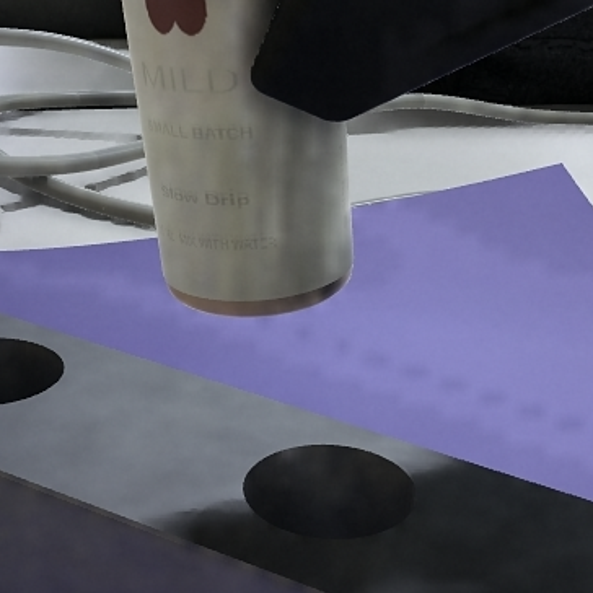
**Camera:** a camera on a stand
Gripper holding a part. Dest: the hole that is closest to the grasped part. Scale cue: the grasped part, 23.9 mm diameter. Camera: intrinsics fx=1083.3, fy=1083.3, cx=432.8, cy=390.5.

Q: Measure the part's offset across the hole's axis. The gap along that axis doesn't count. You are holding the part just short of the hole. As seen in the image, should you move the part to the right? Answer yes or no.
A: Yes
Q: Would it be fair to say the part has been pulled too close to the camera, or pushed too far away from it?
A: pulled
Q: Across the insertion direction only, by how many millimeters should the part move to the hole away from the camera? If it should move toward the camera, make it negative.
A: +3.1 mm
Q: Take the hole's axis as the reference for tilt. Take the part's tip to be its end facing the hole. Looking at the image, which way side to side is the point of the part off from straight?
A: Right
